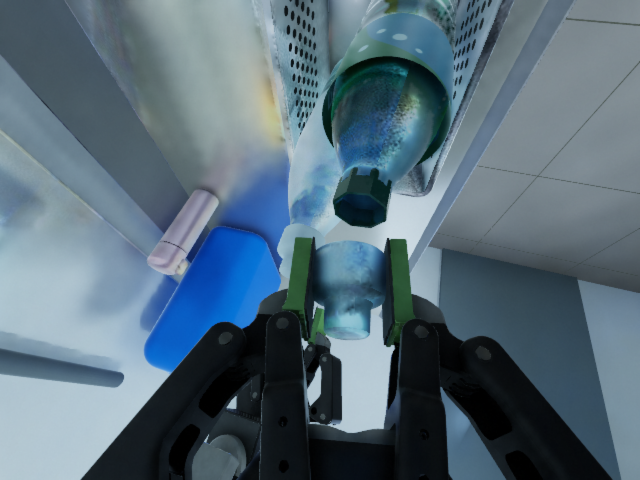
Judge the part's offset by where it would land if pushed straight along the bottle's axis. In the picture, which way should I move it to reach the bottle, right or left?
left
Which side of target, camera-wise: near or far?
Far.
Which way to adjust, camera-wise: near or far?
Near.
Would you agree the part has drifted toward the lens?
No
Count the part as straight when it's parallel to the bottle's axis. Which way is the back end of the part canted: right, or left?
It's canted right.
